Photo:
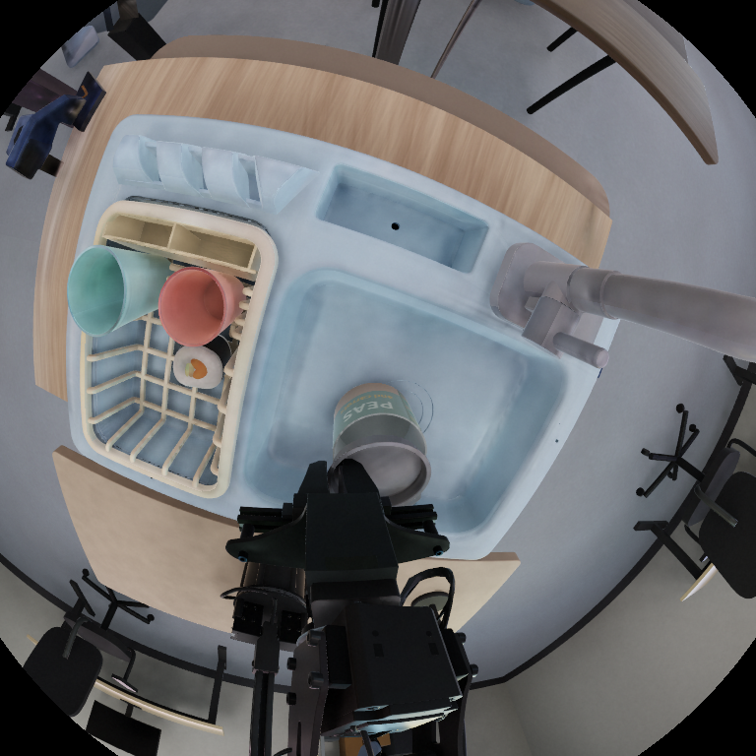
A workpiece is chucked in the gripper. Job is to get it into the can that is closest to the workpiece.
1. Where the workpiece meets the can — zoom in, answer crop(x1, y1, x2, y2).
crop(270, 370, 460, 560)
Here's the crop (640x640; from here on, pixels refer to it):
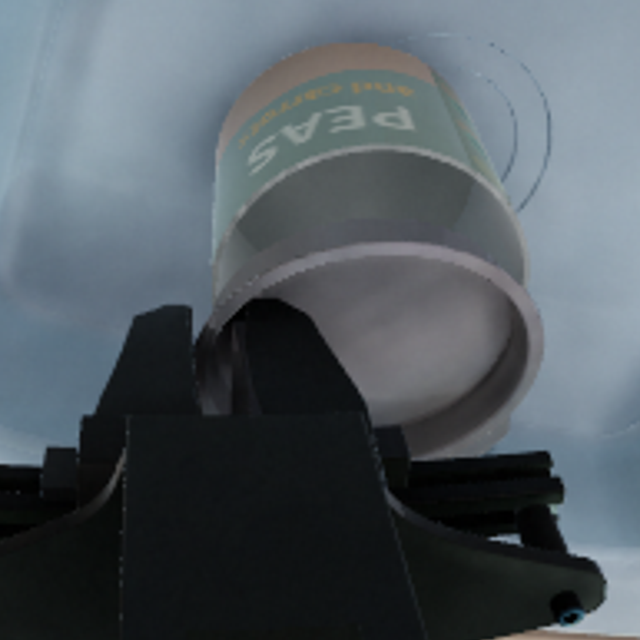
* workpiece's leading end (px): (362, 333)
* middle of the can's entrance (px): (372, 288)
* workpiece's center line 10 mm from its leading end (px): (369, 372)
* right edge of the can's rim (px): (524, 258)
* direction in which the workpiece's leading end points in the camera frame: [-0.13, -0.51, 0.85]
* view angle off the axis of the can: 34°
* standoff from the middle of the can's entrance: 6.7 mm
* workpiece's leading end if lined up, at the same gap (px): (376, 308)
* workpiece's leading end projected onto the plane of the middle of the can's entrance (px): (359, 313)

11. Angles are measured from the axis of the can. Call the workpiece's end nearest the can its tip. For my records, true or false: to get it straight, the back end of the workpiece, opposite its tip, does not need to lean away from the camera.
True

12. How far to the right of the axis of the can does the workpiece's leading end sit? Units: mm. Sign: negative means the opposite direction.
-3.4

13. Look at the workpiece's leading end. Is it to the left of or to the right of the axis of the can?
left

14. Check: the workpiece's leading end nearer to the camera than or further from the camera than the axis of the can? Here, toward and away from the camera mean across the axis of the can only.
further

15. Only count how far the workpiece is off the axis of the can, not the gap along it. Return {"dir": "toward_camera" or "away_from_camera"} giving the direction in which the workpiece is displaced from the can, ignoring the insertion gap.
{"dir": "away_from_camera"}
